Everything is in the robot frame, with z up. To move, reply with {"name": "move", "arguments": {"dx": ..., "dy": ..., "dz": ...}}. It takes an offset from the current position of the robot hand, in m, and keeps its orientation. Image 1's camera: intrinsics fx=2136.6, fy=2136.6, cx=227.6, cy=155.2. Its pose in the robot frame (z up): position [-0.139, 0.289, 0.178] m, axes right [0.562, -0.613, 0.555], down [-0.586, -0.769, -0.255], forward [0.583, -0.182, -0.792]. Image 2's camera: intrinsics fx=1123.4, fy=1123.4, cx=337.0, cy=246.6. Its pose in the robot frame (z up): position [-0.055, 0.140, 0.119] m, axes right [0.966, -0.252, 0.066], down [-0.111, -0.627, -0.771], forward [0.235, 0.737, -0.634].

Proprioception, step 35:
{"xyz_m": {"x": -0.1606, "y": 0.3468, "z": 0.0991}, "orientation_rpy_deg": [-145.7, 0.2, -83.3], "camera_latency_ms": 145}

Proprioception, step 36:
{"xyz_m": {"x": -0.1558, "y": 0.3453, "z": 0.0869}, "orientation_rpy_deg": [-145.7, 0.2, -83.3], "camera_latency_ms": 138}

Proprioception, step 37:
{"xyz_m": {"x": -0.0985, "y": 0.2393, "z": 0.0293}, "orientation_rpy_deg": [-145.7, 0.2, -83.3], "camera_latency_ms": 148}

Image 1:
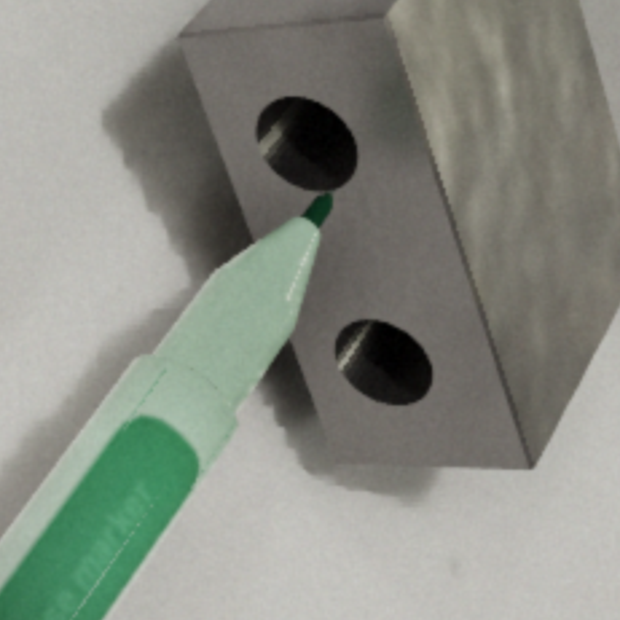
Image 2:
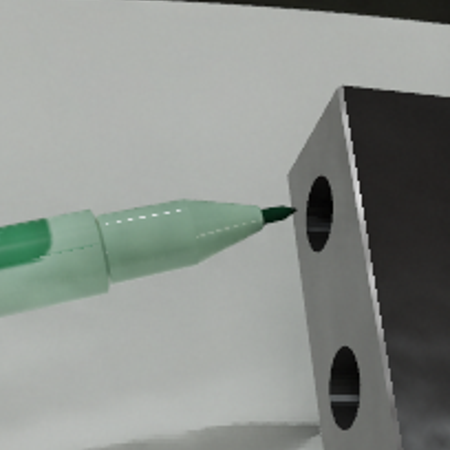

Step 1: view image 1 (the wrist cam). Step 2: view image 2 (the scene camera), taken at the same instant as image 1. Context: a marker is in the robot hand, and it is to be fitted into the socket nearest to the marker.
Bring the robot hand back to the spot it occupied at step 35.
{"name": "move", "arguments": {"dx": -0.0621, "dy": 0.1075, "dz": 0.0698}}
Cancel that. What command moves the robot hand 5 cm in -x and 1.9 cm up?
{"name": "move", "arguments": {"dx": -0.0500, "dy": 0.0000, "dz": 0.0190}}
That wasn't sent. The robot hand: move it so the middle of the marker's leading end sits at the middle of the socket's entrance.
{"name": "move", "arguments": {"dx": 0.0037, "dy": 0.0035, "dz": -0.0039}}
